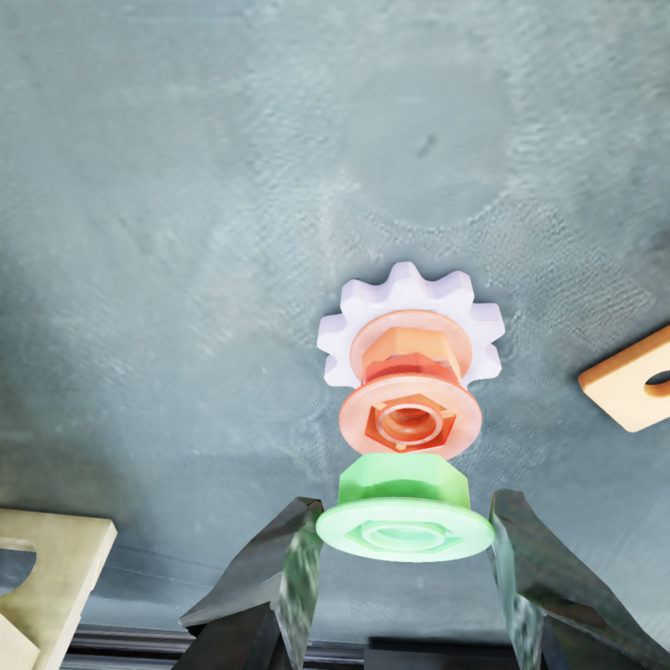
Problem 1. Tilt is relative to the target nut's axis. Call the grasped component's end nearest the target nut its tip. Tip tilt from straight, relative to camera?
10° toward the camera.

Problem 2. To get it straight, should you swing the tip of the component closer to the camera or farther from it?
farther

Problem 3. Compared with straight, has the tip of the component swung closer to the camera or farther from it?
closer

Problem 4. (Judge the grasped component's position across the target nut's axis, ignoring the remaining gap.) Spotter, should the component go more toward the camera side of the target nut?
No

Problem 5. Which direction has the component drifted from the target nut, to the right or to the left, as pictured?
It has drifted to the left.

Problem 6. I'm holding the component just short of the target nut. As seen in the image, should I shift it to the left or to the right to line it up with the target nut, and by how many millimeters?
To the right, 2.1 mm

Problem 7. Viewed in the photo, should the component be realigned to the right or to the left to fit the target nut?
Right
